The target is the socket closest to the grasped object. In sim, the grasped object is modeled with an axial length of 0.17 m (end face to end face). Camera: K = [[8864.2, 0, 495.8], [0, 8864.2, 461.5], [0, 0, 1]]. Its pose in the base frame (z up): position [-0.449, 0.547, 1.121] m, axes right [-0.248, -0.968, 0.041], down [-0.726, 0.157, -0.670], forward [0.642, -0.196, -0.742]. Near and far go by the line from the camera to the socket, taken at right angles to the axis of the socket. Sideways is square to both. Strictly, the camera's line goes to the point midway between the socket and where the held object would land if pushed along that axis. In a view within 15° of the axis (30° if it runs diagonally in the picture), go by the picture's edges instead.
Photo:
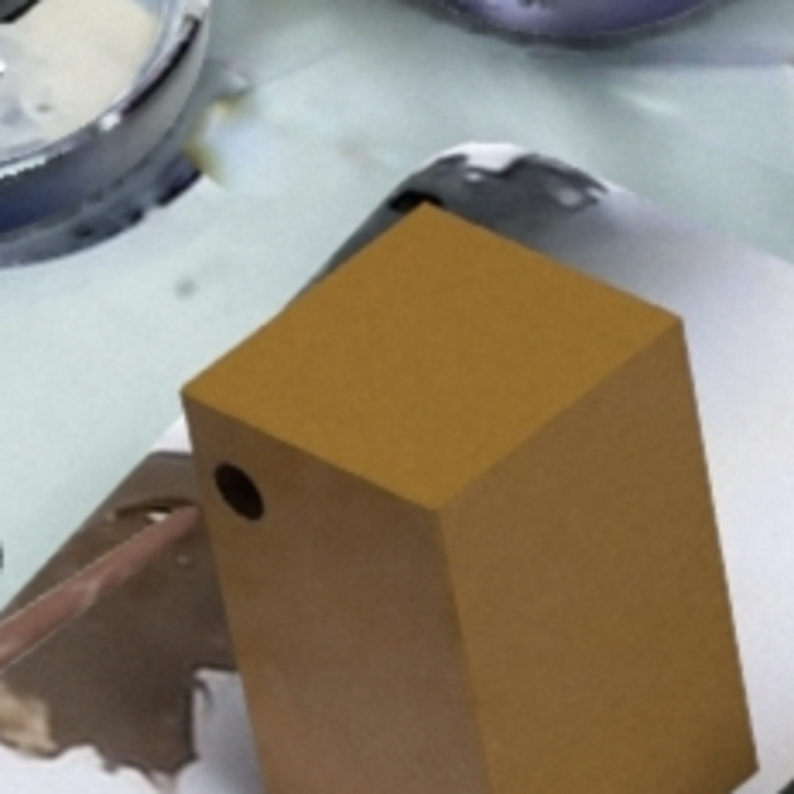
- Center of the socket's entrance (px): [239, 491]
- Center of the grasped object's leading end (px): [196, 511]
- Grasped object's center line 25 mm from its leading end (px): [53, 610]
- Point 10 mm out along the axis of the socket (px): [182, 535]
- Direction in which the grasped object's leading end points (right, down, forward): [0.67, -0.48, 0.57]
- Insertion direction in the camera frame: [0.68, -0.53, 0.51]
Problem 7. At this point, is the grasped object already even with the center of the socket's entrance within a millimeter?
No
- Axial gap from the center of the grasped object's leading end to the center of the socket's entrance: 4 mm
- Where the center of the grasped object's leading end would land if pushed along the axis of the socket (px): [217, 495]
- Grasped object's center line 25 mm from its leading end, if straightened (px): [53, 621]
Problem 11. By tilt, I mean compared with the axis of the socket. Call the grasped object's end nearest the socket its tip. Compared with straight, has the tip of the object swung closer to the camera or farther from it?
farther
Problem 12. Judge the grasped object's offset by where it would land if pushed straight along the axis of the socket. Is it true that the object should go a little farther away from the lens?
No
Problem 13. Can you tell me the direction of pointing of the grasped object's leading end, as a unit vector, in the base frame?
[0.54, -0.84, -0.07]
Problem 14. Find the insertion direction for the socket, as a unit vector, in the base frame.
[0.55, -0.84, 0.00]
